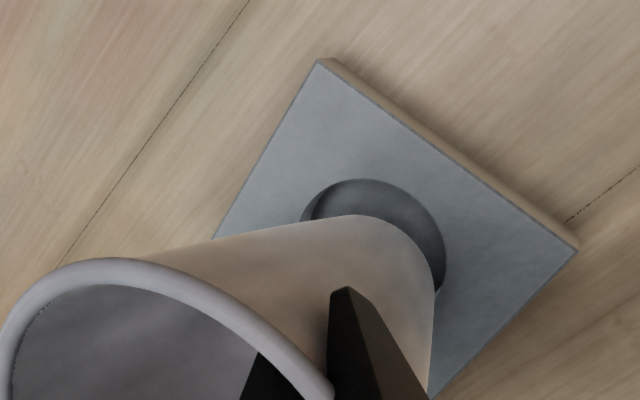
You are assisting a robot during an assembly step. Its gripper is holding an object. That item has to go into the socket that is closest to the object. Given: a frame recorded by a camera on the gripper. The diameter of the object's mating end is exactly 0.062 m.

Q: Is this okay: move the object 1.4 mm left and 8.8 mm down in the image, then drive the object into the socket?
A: No. That move goes the wrong way. Tilt the object's tail end 3 degrees right, pivoting on its leading end. Shift the object 1.4 mm left and 8.8 mm up in the image. Then slide it straight in.
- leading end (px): (364, 282)
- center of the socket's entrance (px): (366, 255)
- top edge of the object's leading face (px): (366, 214)
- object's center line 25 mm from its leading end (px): (339, 309)
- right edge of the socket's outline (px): (446, 266)
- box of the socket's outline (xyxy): [295, 178, 446, 327]
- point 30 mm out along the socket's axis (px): (341, 283)
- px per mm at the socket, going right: 2.4
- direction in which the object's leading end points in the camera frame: [0.42, -0.25, 0.87]
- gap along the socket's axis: 6.8 mm
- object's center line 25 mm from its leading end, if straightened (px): (343, 309)
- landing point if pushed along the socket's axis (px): (369, 276)
